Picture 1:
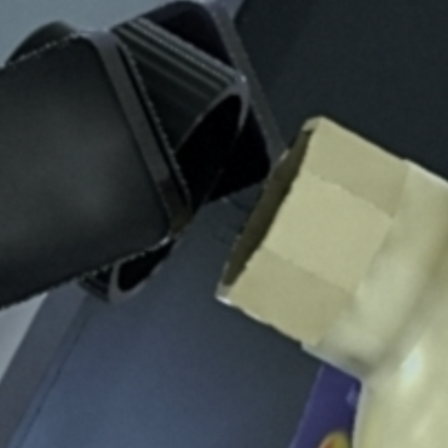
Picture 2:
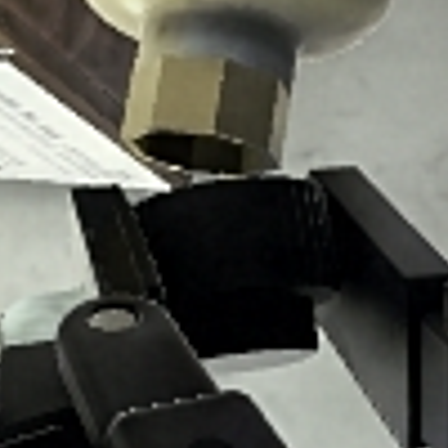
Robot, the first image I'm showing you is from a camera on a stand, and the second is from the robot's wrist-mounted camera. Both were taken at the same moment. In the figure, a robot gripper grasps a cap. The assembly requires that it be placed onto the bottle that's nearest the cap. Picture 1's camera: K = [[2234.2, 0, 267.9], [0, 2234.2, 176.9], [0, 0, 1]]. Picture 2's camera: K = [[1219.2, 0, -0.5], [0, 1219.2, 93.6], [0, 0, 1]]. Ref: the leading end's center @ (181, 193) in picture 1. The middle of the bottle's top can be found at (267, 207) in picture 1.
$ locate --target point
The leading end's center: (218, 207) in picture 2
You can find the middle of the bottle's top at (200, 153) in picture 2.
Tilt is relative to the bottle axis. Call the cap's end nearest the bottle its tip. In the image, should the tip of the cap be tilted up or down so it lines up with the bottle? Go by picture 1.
up
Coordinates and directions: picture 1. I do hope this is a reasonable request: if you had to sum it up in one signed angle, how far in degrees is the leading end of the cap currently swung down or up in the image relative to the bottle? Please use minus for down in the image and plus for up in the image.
-2°
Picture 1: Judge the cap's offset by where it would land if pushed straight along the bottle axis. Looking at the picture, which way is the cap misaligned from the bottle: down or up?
Down
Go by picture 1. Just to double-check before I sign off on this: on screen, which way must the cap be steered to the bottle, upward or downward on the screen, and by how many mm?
Upward, 3 mm
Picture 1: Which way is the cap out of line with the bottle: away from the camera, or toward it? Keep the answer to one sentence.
It is out of line away from the camera.
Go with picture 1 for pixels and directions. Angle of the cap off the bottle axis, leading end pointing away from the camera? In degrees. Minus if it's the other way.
-18
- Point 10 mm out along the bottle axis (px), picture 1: (180, 160)
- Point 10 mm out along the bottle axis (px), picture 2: (188, 223)
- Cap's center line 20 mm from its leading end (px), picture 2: (244, 358)
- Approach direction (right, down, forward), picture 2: [0.20, -0.93, 0.30]
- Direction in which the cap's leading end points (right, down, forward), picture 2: [-0.10, -0.93, 0.36]
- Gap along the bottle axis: 8 mm
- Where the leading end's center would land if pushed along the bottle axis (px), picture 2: (227, 150)
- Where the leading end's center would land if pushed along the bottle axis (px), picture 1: (248, 230)
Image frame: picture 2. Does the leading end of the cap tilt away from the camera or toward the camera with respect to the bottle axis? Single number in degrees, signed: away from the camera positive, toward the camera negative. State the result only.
1
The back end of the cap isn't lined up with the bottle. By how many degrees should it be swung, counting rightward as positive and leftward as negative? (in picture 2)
-18°
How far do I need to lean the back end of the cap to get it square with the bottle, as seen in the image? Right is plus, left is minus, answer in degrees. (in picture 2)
-18°
